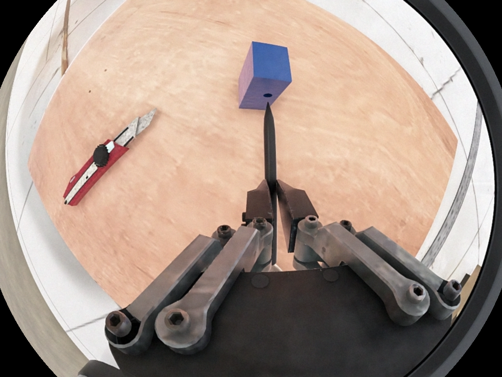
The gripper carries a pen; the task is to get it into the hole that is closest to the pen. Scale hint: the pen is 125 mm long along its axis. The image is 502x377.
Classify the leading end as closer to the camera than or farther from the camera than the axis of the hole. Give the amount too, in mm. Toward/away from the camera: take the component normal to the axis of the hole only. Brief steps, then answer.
Leading end at [268, 102], hole at [267, 95]
Gap along the axis ≈ 7.5 mm
Pushed straight in, it lands at [267, 93]
Its miss has a component of 1.7 px closer to the camera
Scale that way ≈ 0.55 px/mm
Offset = 1.7 / 0.55 = 3.1 mm
=> closer, 3.1 mm
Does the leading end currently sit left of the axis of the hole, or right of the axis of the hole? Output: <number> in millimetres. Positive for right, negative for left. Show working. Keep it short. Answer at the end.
Leading end at [268, 102], hole at [267, 95]
Gap along the axis ≈ 7.5 mm
Pushed straight in, it lands at [267, 93]
Its miss has a component of 0.2 px left
Scale that way ≈ 1.27 px/mm
Offset = 0.2 / 1.27 = 0.2 mm
=> -0.2
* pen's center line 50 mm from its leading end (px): [270, 165]
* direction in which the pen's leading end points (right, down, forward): [-0.02, -1.00, -0.03]
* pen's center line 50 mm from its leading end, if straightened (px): [270, 165]
